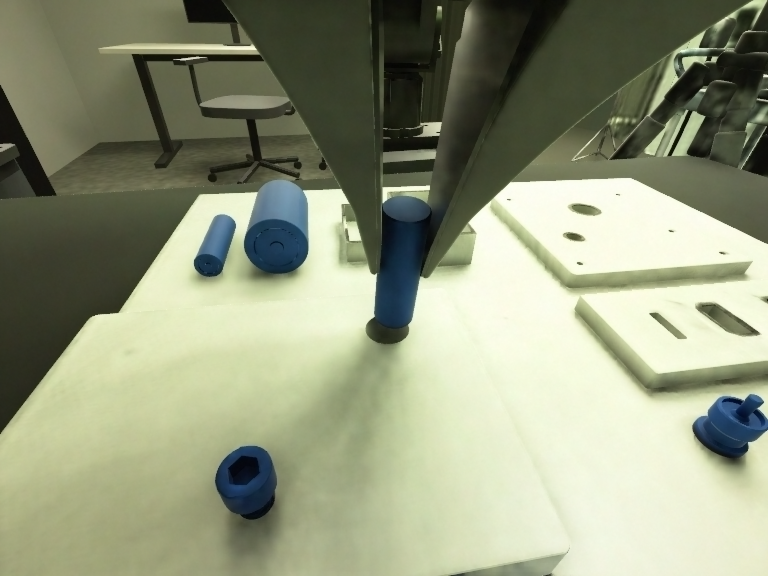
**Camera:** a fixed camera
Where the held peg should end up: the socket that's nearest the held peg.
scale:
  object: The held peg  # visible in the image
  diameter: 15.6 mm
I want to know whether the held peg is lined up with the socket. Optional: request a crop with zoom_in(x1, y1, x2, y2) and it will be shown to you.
zoom_in(280, 160, 480, 360)
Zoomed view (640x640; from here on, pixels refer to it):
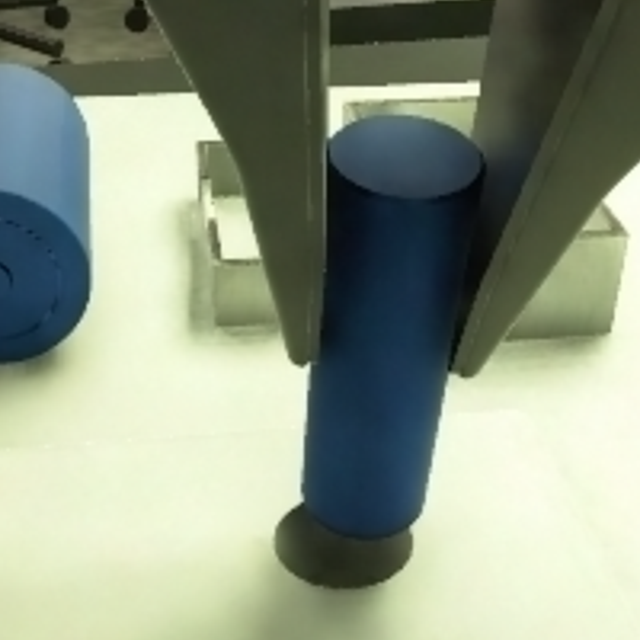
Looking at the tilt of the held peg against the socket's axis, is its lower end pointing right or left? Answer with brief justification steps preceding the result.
Lower end at (363, 493)
30 mm back along its center line: (386, 309)
If it were straight, that would be at (371, 285)
The difference has a component of 14.5 px right
At about 9.19 px/mm, that's 14.5 / 9.19 = 1.6 mm
Its back end leans asin(1.6 / 30) = 3° that way, so its lower end points left
So: Left
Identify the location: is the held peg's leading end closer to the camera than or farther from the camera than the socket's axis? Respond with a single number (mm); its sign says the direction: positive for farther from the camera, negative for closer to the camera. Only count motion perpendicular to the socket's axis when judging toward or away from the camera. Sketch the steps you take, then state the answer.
Lower end at (363, 493), socket at (343, 539)
Gap along the axis ≈ 4.2 mm
Pushed straight in, it lands at (362, 518)
Its miss has a component of 21.2 px farther from the camera
Scale that way ≈ 5.3 px/mm
Offset = 21.2 / 5.3 = 4.0 mm
So: 4.0
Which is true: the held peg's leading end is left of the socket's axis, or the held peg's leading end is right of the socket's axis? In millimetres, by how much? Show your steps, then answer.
Lower end at (363, 493), socket at (343, 539)
Gap along the axis ≈ 4.2 mm
Pushed straight in, it lands at (362, 518)
Its miss has a component of 18.1 px right
Scale that way ≈ 7.92 px/mm
Offset = 18.1 / 7.92 = 2.3 mm
So: Right, 2.3 mm
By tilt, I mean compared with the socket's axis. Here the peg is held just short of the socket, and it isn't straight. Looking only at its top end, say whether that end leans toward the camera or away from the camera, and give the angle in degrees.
Toward the camera, 8°
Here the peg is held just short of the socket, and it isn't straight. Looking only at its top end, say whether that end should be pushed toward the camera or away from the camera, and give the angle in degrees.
Away from the camera, 8°
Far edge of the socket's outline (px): (345, 494)
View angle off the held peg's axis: 42 deg
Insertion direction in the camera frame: [-0.02, 0.81, 0.59]
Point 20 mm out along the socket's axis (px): (347, 409)
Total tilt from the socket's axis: 9 deg
